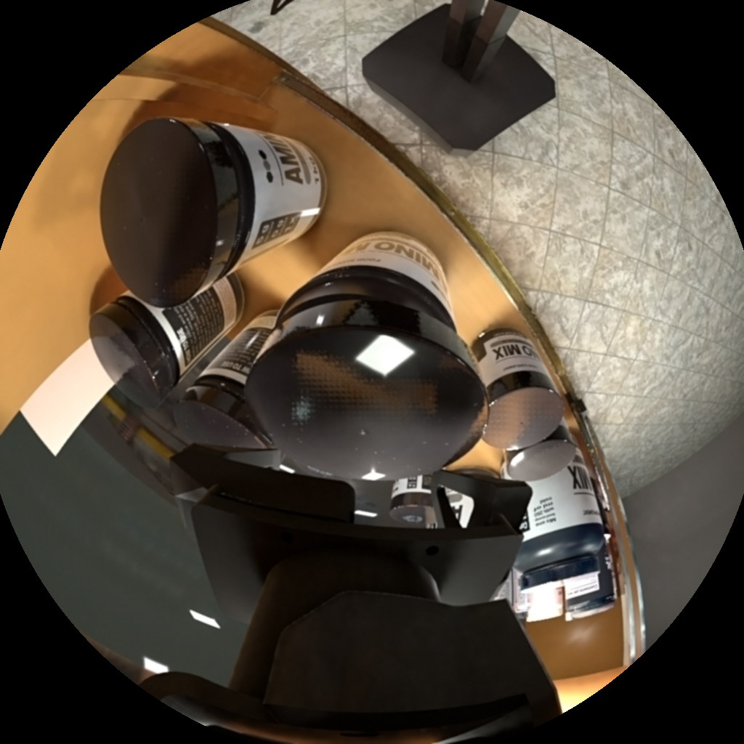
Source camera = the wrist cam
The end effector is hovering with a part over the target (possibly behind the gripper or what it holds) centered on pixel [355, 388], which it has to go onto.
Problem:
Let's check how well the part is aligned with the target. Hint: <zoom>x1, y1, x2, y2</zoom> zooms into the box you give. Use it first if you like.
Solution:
<zoom>140, 110, 590, 560</zoom>
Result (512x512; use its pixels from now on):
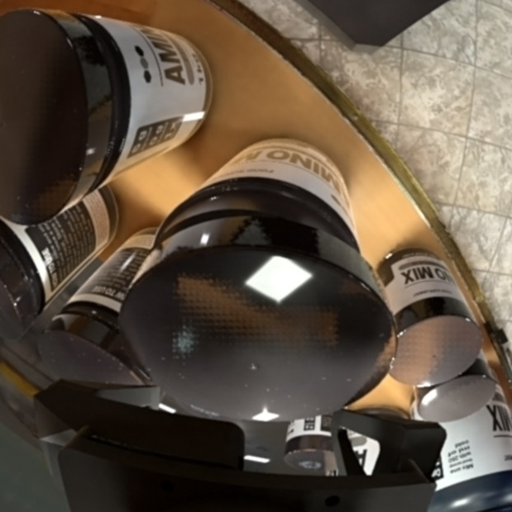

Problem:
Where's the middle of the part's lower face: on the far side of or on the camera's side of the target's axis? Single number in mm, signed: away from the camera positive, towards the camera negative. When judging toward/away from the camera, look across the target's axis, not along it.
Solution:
-2.1
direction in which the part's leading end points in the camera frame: [0.07, -0.69, 0.72]
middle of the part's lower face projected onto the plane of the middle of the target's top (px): [261, 318]

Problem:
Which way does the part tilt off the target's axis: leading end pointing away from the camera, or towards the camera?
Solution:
towards

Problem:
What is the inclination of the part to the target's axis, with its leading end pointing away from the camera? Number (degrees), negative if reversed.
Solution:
-4

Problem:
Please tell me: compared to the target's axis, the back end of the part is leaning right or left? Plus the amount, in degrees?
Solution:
right, 6°

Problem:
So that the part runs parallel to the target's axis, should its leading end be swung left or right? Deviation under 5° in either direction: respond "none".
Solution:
right
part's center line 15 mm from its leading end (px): [255, 358]
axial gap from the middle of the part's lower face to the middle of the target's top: 10.2 mm
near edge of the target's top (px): [272, 213]
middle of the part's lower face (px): [258, 332]
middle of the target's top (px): [245, 316]
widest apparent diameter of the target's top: 225 px
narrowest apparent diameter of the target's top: 170 px
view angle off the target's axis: 44°
